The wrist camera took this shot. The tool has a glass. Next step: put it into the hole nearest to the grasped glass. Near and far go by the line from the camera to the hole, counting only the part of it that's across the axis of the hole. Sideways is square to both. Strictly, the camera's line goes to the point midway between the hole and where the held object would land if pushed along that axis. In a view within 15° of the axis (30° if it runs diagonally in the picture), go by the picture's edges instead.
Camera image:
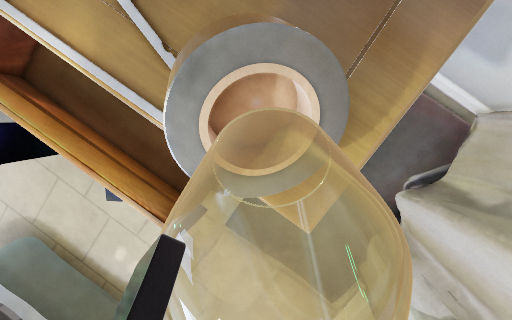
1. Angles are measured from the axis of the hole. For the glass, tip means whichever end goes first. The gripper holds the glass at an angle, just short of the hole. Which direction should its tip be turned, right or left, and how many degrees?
Left, 11 degrees

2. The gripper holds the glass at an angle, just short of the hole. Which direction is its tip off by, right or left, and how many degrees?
Right, 11 degrees

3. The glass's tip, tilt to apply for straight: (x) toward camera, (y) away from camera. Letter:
x

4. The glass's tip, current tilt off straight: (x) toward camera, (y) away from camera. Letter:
y

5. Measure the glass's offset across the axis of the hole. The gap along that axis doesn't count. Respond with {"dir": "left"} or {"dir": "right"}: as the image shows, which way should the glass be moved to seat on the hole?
{"dir": "right"}

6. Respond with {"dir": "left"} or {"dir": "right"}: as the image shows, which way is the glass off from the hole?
{"dir": "left"}

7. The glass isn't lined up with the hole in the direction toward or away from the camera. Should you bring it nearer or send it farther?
Farther

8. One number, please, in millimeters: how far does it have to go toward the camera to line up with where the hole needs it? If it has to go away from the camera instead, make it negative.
-13.0 mm

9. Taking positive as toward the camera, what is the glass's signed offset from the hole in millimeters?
+13.0 mm
